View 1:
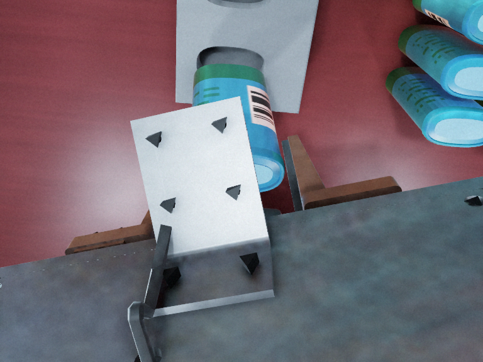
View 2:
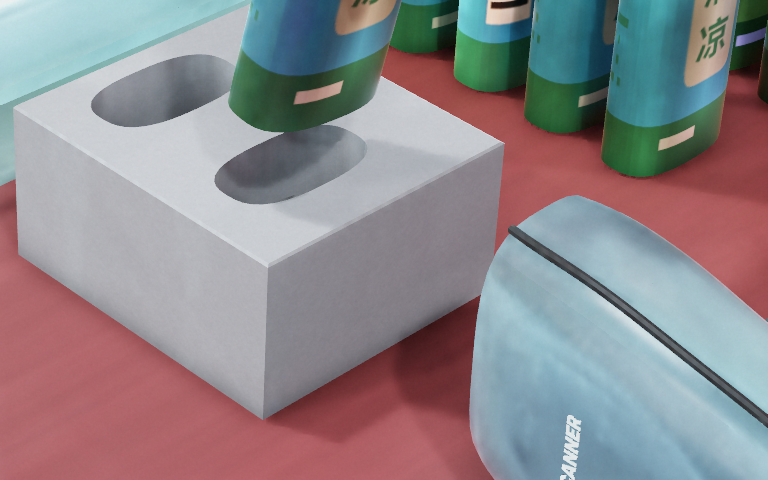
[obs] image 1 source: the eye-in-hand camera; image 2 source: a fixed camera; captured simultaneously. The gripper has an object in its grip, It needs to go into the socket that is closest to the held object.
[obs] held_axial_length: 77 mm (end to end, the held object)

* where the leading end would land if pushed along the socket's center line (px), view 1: (230, 70)
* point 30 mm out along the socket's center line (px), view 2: (296, 49)
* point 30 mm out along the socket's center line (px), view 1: (229, 83)
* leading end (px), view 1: (229, 81)
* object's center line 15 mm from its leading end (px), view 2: (317, 39)
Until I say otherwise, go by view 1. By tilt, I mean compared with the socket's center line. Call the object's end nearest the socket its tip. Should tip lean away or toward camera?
away
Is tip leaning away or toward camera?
toward
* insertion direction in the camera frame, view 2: [-0.05, 0.82, 0.57]
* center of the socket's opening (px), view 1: (230, 66)
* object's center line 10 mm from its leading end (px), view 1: (230, 91)
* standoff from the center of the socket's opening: 19.7 mm
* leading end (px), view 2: (303, 94)
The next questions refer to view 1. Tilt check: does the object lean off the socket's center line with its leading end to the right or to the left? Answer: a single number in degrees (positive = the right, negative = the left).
-5
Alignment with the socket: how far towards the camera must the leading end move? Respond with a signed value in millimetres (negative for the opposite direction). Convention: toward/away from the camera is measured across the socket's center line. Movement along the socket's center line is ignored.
2.7
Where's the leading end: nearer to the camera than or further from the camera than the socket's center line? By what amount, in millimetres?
2.7 mm further
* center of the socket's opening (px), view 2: (291, 163)
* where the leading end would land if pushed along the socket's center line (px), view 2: (300, 168)
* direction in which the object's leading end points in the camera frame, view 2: [-0.23, 0.77, 0.60]
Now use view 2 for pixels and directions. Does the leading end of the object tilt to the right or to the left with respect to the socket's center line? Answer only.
left
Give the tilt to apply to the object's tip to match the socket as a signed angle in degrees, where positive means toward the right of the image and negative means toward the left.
+10°
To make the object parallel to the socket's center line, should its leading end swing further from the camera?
no
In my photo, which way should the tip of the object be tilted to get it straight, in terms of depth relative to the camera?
Toward the camera
